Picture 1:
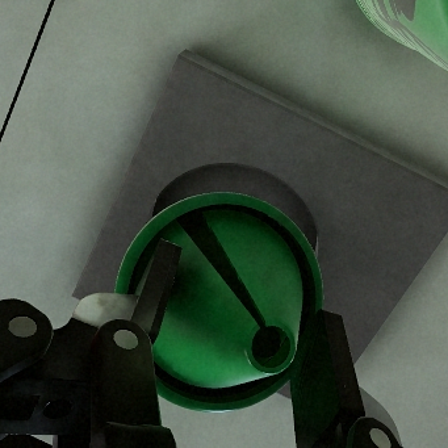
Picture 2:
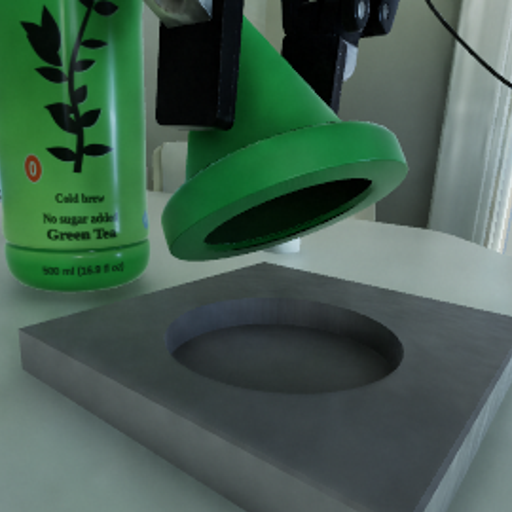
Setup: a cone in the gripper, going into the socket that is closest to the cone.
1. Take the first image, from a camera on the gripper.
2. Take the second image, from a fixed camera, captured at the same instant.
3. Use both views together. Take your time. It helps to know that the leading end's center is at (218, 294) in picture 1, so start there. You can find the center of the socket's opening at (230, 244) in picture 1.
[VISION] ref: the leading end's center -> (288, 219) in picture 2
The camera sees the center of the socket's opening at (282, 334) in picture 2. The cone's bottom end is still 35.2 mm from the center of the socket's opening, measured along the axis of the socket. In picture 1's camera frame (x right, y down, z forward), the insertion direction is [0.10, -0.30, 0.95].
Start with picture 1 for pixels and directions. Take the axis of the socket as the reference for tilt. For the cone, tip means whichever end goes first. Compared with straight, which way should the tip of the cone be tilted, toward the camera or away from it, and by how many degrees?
Toward the camera, 29°

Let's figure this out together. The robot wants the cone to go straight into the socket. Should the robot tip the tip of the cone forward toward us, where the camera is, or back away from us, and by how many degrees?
Forward toward us, 29 degrees.

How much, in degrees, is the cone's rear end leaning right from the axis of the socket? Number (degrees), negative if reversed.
11
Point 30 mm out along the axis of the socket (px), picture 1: (219, 286)
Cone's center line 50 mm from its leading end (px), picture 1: (251, 327)
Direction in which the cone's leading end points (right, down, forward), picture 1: [-0.21, 0.14, 0.97]
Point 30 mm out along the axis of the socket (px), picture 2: (288, 237)
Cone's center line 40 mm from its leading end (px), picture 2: (245, 95)
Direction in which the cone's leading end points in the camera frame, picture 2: [0.31, 0.94, -0.14]
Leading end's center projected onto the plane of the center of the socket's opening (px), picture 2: (281, 333)
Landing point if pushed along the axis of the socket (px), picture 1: (231, 243)

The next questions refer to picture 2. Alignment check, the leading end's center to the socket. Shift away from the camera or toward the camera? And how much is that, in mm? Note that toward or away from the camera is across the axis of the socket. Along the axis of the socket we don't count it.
0 mm

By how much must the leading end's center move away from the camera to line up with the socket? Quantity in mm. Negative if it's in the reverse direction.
0
